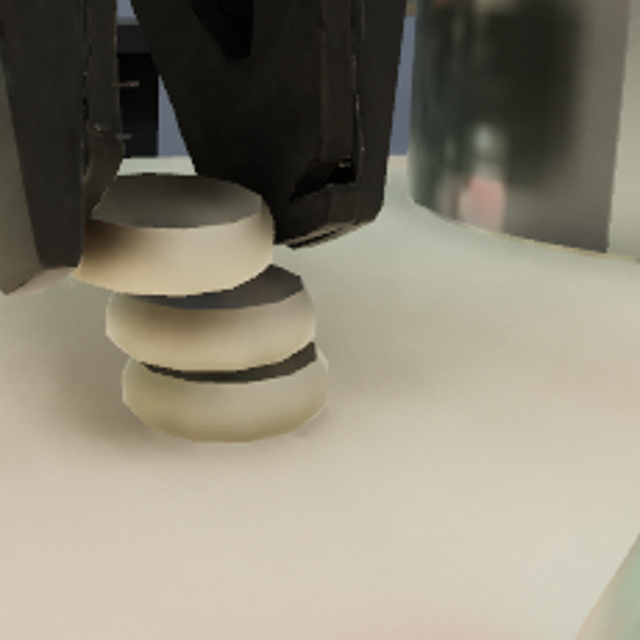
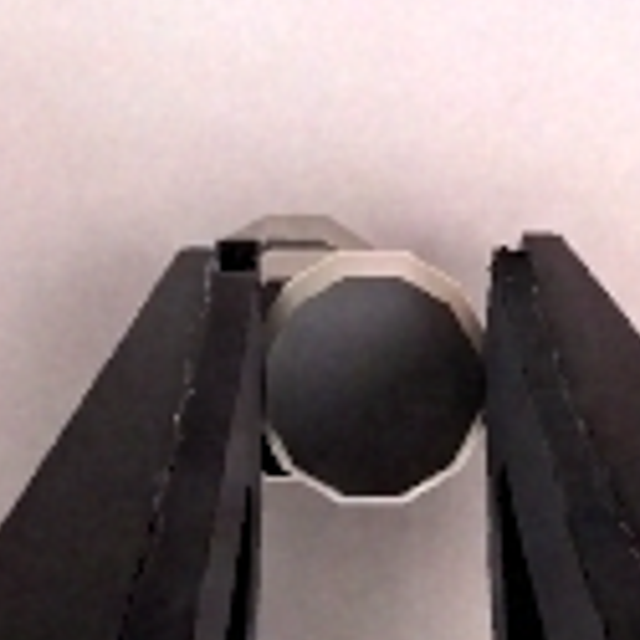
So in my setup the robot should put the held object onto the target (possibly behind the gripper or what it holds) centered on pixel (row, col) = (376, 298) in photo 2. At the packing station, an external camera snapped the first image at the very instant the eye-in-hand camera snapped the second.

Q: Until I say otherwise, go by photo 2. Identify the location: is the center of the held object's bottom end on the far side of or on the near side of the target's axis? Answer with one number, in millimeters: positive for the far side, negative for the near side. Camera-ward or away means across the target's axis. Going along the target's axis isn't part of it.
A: -2
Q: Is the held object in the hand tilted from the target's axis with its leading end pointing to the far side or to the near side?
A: far side
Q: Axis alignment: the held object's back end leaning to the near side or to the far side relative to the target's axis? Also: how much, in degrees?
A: 5° to the near side
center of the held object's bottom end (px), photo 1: [161, 258]
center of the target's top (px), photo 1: [211, 282]
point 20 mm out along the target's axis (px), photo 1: [216, 16]
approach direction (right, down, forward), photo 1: [-0.07, 0.95, 0.32]
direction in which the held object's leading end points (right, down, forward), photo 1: [-0.12, 0.92, 0.38]
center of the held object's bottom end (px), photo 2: [371, 365]
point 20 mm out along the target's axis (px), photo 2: [288, 513]
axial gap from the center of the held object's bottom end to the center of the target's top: 3 mm
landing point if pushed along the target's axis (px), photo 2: [370, 350]
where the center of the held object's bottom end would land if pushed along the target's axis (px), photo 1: [161, 297]
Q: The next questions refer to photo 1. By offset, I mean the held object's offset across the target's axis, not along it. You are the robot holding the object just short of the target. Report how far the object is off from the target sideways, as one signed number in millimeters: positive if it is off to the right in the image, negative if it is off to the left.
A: -4 mm
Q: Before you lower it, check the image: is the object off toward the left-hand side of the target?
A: Yes
